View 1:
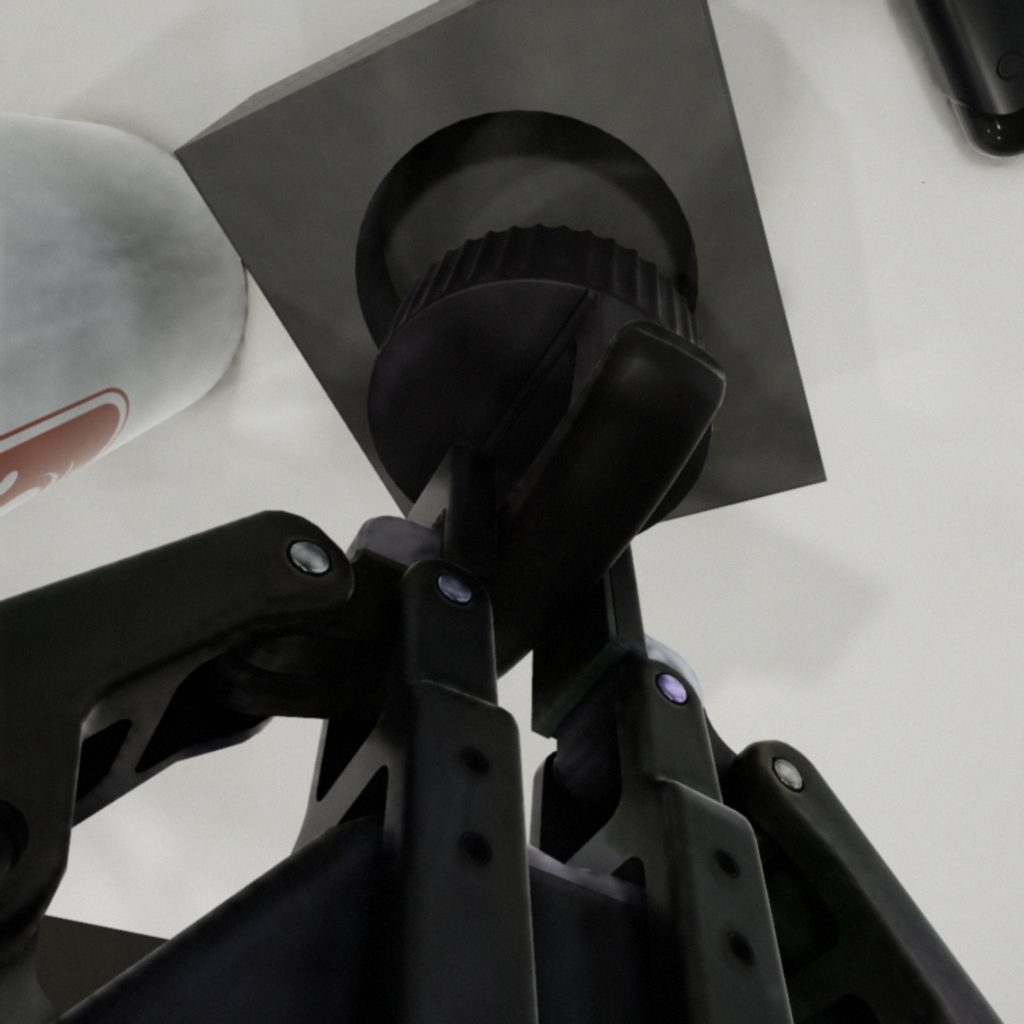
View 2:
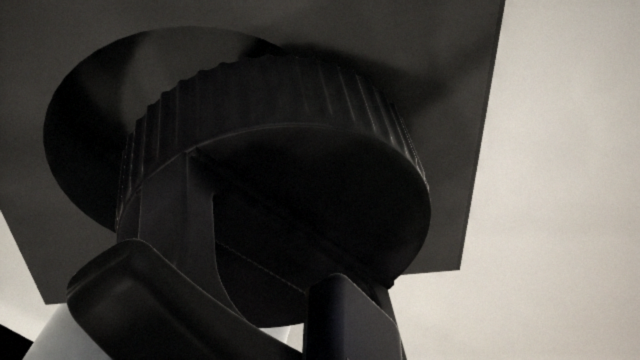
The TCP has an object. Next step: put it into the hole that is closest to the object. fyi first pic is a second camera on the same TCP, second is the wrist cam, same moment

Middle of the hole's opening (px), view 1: (523, 294)
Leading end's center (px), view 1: (545, 372)
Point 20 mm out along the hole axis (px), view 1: (513, 338)
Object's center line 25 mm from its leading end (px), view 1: (534, 445)
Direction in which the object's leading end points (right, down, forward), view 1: [0.12, -0.68, 0.72]
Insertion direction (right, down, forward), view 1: [0.11, -0.63, 0.77]
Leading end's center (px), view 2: (268, 169)
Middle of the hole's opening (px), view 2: (200, 154)
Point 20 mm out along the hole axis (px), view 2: (197, 215)
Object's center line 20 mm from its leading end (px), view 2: (277, 233)
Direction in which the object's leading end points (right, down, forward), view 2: [-0.15, -0.72, 0.68]
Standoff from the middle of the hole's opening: 5.9 mm
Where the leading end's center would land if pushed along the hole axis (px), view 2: (267, 153)
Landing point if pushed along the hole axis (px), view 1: (547, 359)
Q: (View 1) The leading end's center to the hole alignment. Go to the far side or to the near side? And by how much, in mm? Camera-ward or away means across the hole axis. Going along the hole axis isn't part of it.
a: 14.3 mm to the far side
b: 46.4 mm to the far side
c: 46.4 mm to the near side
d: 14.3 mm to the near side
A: d
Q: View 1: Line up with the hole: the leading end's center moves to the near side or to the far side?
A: Near side
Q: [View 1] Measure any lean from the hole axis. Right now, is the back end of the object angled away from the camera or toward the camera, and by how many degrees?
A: Away from the camera, 4 degrees
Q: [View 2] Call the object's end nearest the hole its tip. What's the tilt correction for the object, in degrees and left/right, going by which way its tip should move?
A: 4° right
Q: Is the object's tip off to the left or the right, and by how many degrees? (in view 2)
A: The left, 4°
